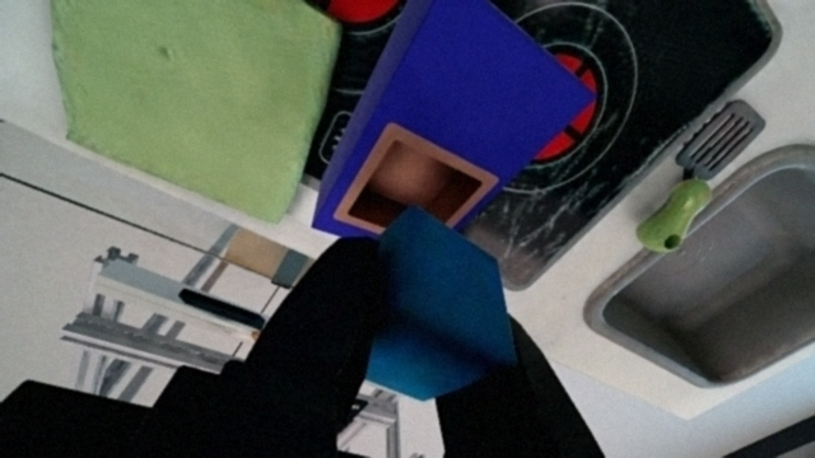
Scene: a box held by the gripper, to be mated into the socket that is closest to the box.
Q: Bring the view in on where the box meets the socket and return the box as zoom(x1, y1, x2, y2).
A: zoom(230, 30, 630, 430)
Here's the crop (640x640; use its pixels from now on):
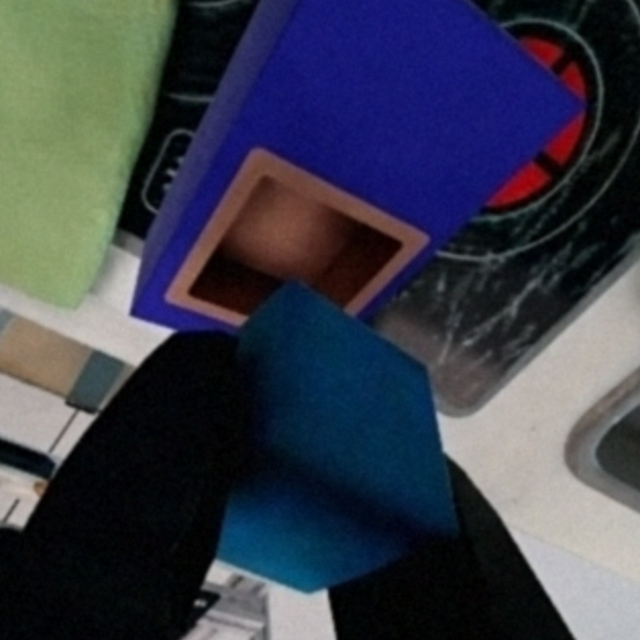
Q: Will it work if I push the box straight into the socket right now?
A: Not yet. Tilt the box's back end 7.5° right and 6.2° away from the camera, pivoting on its leading end. Twist it 6.2° counterclockwise, as seen from its back end. Then slide it straight in.
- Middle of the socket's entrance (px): (292, 270)
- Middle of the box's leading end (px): (305, 369)
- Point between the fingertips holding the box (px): (295, 422)
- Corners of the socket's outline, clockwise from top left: (262, 171), (407, 244), (313, 340), (185, 294)
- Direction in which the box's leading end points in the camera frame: [0.08, -0.67, 0.74]
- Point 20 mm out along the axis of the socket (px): (300, 343)
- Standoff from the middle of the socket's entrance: 25.7 mm
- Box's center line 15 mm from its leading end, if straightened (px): (314, 447)
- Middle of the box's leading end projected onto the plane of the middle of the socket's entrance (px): (294, 271)
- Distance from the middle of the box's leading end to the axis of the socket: 0.5 mm
